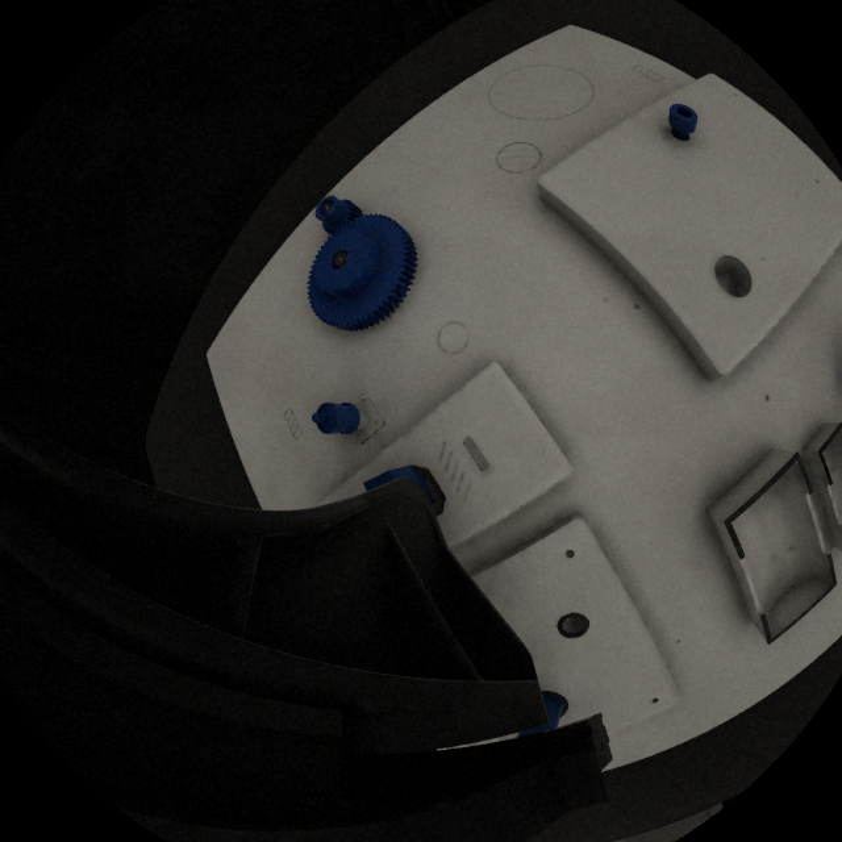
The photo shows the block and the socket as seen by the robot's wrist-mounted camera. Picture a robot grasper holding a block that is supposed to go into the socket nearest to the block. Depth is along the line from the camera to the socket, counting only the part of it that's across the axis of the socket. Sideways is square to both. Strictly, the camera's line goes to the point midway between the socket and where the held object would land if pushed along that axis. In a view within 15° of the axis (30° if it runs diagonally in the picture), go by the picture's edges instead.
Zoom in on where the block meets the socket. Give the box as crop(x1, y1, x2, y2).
crop(310, 430, 450, 570)
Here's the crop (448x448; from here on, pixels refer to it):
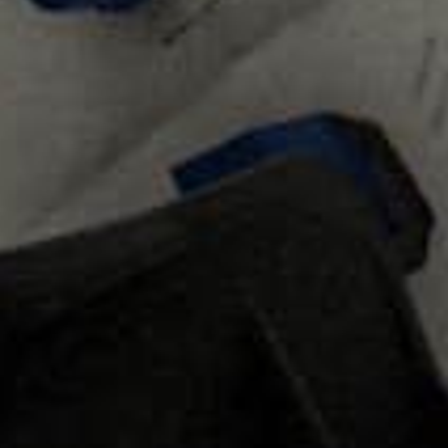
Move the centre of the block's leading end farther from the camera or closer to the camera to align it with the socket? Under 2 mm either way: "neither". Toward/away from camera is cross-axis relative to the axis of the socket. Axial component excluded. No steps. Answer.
neither
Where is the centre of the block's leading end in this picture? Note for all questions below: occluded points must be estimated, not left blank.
[354, 196]
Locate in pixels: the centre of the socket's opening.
[361, 198]
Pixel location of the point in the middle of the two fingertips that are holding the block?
[278, 208]
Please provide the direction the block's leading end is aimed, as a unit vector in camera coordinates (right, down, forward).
[0.42, 0.01, 0.91]
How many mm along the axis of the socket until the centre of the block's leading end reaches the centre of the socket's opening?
1.4 mm
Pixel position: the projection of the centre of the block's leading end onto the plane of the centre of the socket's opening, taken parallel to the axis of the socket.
[359, 194]
